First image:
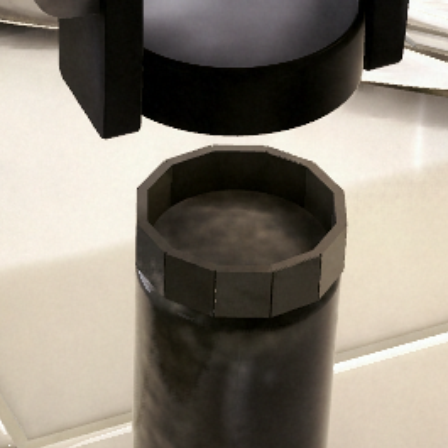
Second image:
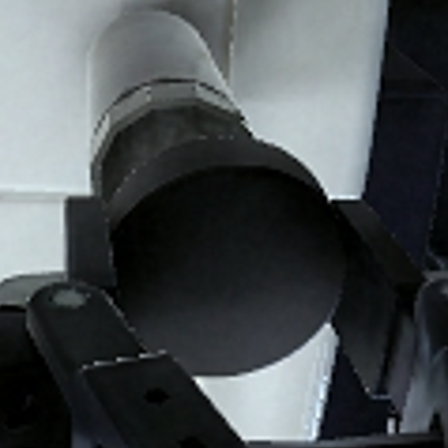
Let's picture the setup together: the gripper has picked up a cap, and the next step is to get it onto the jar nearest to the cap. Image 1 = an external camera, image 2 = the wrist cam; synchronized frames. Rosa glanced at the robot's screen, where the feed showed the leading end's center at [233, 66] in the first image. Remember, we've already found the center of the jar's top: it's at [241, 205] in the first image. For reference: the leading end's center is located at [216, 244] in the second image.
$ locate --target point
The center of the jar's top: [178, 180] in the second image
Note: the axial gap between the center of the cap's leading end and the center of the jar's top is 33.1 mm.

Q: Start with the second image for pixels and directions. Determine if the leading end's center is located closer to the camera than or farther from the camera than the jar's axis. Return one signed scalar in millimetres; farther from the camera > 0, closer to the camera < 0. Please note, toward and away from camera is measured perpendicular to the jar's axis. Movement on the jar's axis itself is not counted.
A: -0.3
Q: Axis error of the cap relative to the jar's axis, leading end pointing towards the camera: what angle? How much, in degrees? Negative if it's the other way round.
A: 4
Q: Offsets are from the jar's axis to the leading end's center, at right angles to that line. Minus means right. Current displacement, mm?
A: -4.0 mm
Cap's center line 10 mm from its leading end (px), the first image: [233, 17]
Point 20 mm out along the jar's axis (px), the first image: [246, 117]
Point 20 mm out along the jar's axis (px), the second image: [188, 220]
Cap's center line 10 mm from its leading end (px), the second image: [225, 273]
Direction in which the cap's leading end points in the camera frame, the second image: [0.00, -0.46, 0.89]
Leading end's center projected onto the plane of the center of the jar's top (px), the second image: [195, 174]
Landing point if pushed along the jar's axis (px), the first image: [226, 215]
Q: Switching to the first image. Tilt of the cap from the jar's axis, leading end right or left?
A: Right
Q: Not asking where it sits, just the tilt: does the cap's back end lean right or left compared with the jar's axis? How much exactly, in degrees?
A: Left, 3°
